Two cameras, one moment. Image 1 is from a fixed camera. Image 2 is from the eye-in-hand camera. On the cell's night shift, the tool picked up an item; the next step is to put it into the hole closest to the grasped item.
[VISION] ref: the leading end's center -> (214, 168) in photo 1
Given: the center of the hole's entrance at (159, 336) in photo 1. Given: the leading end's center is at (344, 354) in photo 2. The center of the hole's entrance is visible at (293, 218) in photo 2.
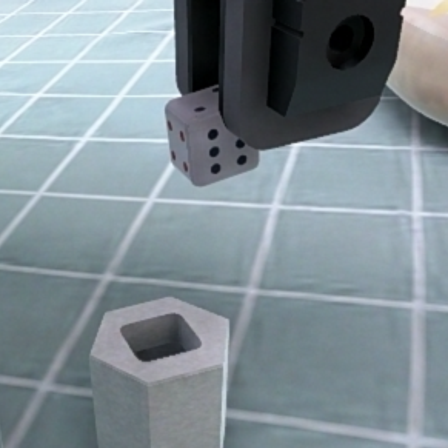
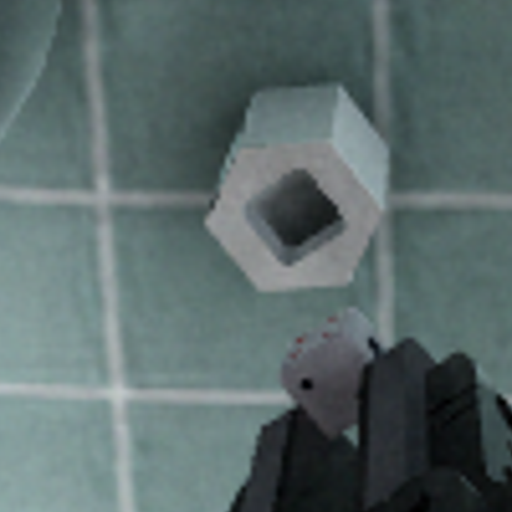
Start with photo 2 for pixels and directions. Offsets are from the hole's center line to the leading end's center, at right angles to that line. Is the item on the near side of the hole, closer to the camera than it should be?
No
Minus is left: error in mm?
9 mm
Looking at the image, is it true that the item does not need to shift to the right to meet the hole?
Yes
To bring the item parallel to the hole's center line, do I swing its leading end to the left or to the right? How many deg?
4 degrees left
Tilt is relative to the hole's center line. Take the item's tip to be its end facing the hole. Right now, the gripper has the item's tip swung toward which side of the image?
Right
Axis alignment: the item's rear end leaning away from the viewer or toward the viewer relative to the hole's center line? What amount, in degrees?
5 degrees toward
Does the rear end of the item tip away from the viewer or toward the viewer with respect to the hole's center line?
toward
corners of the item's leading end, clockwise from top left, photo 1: (168, 166), (232, 145), (264, 170), (195, 193)
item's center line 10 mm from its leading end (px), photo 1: (209, 107)
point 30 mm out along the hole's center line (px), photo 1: (155, 178)
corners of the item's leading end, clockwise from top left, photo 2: (284, 342), (354, 299), (404, 367), (334, 408)
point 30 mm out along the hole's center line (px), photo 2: (276, 308)
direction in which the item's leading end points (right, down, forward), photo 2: [0.03, -0.19, 0.98]
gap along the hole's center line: 28 mm
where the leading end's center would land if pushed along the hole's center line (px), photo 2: (351, 265)
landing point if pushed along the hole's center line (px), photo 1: (211, 314)
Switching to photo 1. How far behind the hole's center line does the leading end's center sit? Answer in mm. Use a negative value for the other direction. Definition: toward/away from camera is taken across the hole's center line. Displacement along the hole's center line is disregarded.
7
